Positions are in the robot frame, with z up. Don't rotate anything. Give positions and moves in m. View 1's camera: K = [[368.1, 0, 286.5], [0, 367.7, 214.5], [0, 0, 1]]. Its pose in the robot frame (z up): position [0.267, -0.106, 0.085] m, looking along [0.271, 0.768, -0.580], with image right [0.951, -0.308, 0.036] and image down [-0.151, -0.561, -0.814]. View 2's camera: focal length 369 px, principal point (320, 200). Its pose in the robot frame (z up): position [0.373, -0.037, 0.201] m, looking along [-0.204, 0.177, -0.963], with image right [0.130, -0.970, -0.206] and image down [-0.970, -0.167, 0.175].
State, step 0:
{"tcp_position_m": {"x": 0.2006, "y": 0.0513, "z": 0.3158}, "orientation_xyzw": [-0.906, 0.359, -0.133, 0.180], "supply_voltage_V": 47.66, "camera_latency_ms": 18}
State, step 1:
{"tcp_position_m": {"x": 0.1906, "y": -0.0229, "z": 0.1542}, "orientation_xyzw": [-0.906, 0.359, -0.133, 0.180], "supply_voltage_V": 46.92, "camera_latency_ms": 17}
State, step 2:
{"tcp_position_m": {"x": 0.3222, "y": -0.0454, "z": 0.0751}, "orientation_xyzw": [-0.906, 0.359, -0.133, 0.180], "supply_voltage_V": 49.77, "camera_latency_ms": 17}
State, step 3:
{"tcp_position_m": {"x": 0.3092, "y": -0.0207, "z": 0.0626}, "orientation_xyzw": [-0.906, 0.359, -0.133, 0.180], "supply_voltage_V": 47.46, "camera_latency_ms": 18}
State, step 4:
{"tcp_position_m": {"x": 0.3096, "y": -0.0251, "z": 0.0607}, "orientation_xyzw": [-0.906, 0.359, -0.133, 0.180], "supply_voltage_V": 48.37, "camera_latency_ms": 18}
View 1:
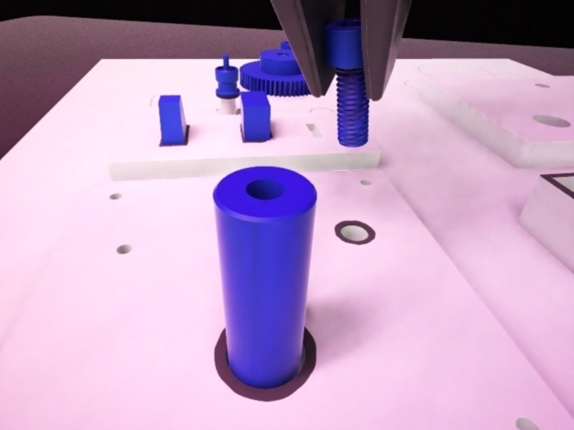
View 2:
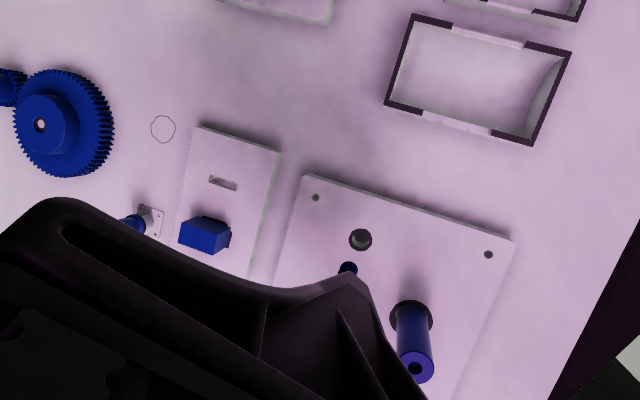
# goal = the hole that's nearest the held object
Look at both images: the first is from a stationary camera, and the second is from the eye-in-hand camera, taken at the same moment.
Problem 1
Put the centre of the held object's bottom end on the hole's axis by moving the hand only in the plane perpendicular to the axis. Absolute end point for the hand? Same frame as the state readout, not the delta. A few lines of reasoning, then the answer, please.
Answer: Now at {"x": 0.3096, "y": -0.0251, "z": 0.0607}
Move by {"x": 0.0048, "y": -0.0013, "z": 0.0000}
x: 0.3096 + 0.0048 = 0.3144
y: -0.0251 - 0.0013 = -0.0264
z: 0.0607 + 0.0000 = 0.0607
=> {"x": 0.3144, "y": -0.0264, "z": 0.0607}
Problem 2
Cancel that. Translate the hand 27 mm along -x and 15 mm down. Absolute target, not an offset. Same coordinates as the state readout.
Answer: {"x": 0.2826, "y": -0.0251, "z": 0.0457}
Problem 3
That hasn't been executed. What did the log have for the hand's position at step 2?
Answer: {"x": 0.3222, "y": -0.0454, "z": 0.0751}
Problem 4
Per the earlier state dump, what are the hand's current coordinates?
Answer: {"x": 0.3096, "y": -0.0251, "z": 0.0607}
